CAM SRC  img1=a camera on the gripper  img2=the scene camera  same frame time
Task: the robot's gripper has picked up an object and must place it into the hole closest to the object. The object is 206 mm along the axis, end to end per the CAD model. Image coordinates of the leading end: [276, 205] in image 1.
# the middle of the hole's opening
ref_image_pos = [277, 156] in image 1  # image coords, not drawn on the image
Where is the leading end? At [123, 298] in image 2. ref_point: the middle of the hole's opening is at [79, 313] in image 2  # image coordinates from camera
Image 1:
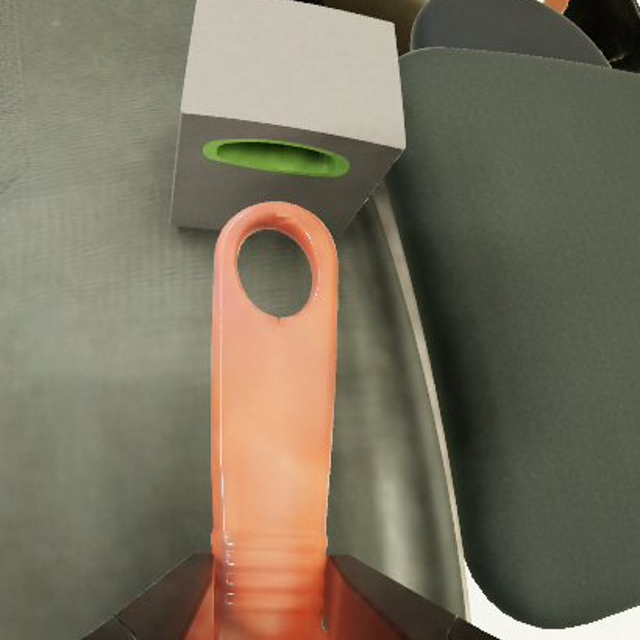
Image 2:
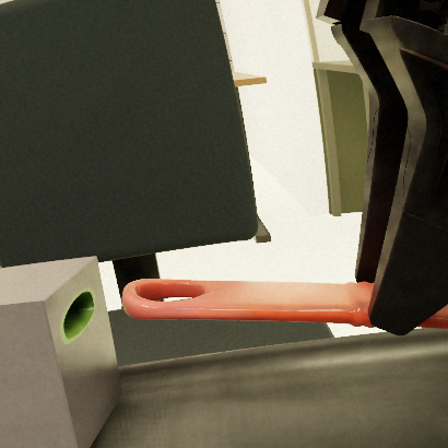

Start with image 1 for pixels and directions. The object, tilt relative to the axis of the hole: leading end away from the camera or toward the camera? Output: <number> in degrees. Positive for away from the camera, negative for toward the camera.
-5
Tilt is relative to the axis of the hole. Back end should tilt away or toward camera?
toward
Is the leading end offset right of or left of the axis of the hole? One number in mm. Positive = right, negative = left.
0.3
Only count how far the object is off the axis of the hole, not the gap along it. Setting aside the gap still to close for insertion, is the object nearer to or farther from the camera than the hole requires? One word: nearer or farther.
nearer
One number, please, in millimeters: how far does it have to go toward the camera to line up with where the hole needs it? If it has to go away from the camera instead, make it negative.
-3.8 mm
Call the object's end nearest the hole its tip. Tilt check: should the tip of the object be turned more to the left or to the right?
right
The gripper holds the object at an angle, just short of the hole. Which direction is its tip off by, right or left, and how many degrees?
Left, 3 degrees
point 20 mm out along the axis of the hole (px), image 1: [274, 237]
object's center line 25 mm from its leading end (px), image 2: [209, 297]
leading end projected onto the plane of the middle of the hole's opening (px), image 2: [76, 302]
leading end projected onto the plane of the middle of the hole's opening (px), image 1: [279, 147]
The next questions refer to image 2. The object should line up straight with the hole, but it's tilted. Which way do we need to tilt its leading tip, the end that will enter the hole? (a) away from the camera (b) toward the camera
a
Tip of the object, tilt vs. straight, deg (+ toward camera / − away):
5°
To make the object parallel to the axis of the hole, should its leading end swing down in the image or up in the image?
down
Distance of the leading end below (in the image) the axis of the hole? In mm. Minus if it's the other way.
-3.5
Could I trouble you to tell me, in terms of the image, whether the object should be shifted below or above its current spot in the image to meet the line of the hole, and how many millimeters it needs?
Below, 3.5 mm
